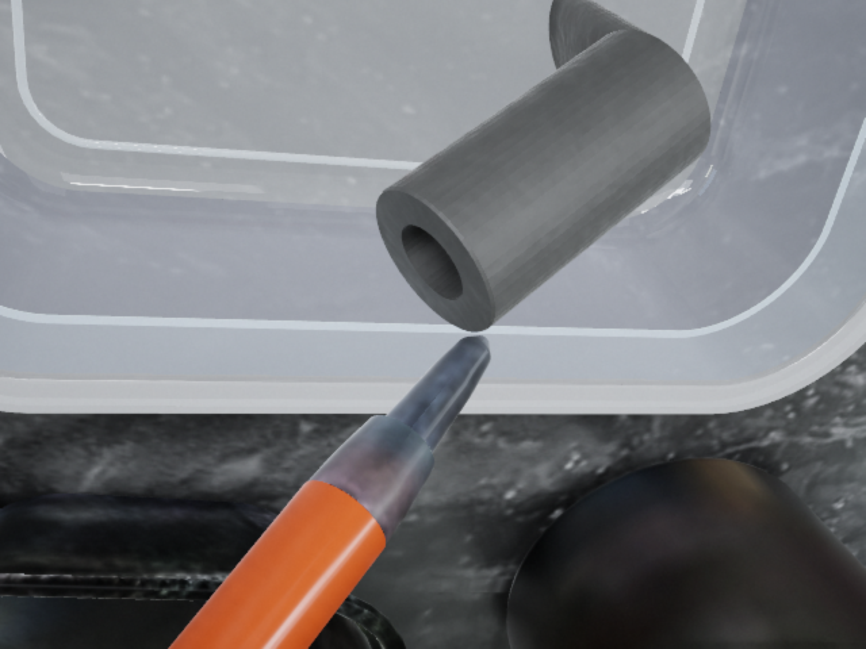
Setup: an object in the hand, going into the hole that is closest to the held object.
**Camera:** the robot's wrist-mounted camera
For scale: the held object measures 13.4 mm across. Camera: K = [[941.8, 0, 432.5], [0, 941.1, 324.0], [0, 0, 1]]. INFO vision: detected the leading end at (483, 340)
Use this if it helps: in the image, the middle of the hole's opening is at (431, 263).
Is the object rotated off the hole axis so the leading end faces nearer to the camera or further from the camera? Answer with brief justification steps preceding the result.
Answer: If it were straight, the object would be seen about 67° from end-on
It's seen about 54° from end-on
Its rear end leans 67 - 54 = 13° nearer to the camera, so its leading end points further from the camera
=> Further
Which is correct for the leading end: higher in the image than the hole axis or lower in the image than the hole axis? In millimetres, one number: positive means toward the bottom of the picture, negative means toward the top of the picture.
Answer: 14.5
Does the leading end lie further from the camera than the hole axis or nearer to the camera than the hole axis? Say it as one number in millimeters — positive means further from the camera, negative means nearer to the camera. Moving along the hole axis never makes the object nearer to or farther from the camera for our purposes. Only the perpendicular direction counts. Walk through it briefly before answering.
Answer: Leading end at (483, 340), hole at (431, 263)
Gap along the axis ≈ 3.9 mm
Pushed straight in, it lands at (501, 325)
Its miss has a component of 16.8 px nearer to the camera
Scale that way ≈ 2.57 px/mm
Offset = 16.8 / 2.57 = 6.5 mm
=> -6.5
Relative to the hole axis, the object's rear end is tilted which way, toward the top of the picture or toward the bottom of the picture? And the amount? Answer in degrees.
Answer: 9° down
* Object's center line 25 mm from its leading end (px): (392, 455)
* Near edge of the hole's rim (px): (444, 249)
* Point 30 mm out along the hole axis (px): (283, 374)
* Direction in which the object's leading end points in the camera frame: [0.53, -0.63, 0.57]
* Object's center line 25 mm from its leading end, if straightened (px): (358, 441)
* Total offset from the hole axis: 15.9 mm
